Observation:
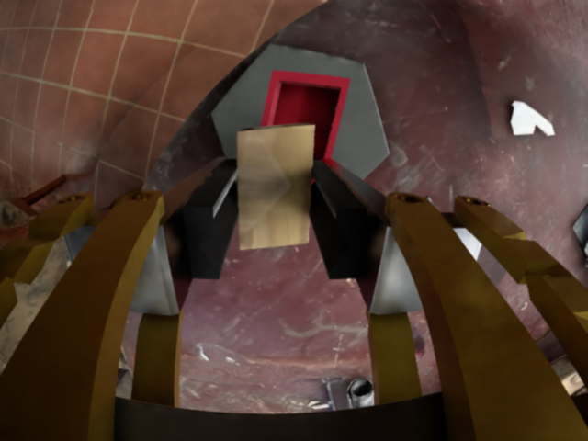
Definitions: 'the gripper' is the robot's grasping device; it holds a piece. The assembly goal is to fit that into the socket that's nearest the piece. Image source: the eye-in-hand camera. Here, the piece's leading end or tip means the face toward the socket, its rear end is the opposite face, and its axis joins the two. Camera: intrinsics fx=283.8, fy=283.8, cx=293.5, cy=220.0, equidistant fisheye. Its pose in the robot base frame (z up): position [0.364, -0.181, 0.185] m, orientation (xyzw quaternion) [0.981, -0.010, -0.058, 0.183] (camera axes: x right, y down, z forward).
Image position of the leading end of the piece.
(274, 175)

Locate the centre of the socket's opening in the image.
(298, 130)

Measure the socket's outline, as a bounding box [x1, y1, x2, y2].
[258, 81, 341, 179]

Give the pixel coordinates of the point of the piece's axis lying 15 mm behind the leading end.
(274, 182)

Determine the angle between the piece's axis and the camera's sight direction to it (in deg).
12 degrees

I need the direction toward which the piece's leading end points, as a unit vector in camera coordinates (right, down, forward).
[-0.07, -0.36, 0.93]

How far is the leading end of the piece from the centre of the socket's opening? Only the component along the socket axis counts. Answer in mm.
Hard to tell when looking along the axis: about 19 to 36 mm. A look from the side would settle it.

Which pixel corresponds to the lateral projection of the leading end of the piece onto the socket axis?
(293, 133)

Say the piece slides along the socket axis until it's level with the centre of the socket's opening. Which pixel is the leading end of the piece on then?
(282, 166)

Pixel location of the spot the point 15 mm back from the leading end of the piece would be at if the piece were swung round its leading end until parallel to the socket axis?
(268, 182)

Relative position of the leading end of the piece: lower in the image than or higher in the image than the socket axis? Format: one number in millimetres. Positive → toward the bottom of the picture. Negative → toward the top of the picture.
21.0

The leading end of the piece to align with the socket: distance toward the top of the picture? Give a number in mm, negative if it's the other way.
21.0

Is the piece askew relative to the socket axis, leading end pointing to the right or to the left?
left

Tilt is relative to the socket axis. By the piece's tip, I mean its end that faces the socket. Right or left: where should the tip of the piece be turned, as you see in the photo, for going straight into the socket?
right

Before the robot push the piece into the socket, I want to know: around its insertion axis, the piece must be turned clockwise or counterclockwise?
Clockwise

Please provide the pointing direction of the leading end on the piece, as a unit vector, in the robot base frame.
[-0.18, 0.01, -0.98]

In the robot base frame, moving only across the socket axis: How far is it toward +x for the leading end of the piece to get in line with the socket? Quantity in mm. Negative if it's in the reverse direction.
10.3

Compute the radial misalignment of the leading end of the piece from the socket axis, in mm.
23.1 mm
